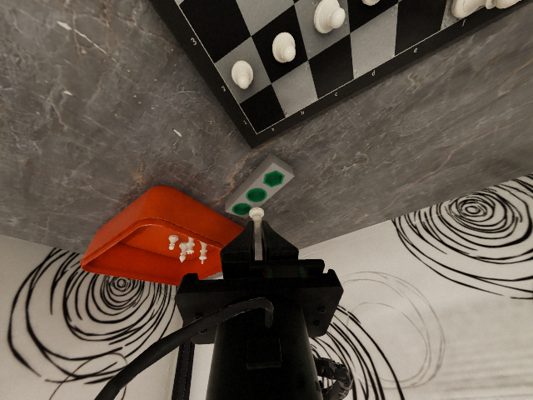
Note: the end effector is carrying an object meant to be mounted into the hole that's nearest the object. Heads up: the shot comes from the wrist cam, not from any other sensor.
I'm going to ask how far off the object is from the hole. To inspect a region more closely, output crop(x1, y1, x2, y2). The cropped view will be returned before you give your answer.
crop(210, 150, 310, 250)
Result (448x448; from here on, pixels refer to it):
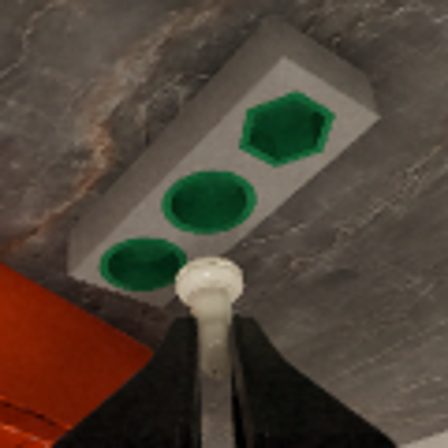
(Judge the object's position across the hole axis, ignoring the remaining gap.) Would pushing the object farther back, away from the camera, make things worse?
No
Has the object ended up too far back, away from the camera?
No
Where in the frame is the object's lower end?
[208, 274]
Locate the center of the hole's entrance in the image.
[209, 203]
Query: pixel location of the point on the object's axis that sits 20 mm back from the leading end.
[214, 336]
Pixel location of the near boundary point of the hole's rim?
[206, 177]
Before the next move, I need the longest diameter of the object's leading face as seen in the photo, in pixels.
64
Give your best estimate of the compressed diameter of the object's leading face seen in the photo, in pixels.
37
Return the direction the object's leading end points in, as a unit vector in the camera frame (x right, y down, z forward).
[-0.11, -0.77, 0.63]
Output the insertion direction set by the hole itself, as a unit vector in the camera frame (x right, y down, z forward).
[-0.13, -0.76, 0.64]
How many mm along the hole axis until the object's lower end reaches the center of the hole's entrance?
30.7 mm
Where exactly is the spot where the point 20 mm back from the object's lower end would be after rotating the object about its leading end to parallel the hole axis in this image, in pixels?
[216, 335]
